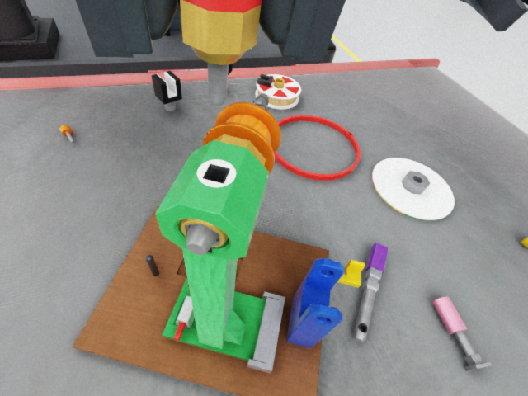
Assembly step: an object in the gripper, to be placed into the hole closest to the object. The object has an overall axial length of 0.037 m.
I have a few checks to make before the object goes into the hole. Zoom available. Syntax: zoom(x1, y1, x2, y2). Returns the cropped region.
zoom(90, 0, 330, 240)
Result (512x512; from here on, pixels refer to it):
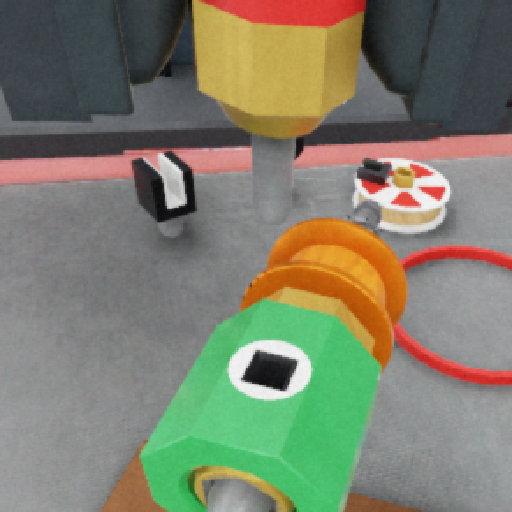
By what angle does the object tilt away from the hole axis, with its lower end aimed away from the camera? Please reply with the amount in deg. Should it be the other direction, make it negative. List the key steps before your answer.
Lower end at [271, 218]
20 mm back along its center line: [274, 47]
If it were straight, that would be at [270, 45]
The difference has a component of 2.0 px towards the camera
At about 3.88 px/mm, that's 2.0 / 3.88 = 0.5 mm
Its top leans asin(0.5 / 20) = 1° that way, so its lower end points away from the camera
Answer: 1
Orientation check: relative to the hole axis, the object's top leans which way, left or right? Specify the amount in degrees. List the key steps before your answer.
Lower end at [271, 218]
20 mm back along its center line: [274, 47]
If it were straight, that would be at [270, 45]
The difference has a component of 4.8 px right
At about 9.97 px/mm, that's 4.8 / 9.97 = 0.5 mm
Its top leans asin(0.5 / 20) = 1° that way, so its lower end points left
Answer: Right, 1°
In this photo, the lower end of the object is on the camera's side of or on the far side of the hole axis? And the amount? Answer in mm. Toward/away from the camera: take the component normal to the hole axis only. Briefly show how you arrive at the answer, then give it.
Lower end at [271, 218], hole at [270, 368]
Gap along the axis ≈ 25.0 mm
Pushed straight in, it lands at [273, 356]
Its miss has a component of 12.3 px away from the camera
Scale that way ≈ 4.52 px/mm
Offset = 12.3 / 4.52 = 2.7 mm
Answer: Far side, 2.7 mm
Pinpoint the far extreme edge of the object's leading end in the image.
[271, 208]
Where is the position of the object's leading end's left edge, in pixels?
[253, 217]
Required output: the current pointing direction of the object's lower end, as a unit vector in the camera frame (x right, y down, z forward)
[-0.15, 0.60, 0.79]
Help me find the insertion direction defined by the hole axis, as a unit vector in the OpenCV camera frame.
[-0.12, 0.62, 0.77]
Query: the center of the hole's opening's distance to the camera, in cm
9.5 cm
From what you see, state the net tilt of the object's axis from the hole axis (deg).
2°
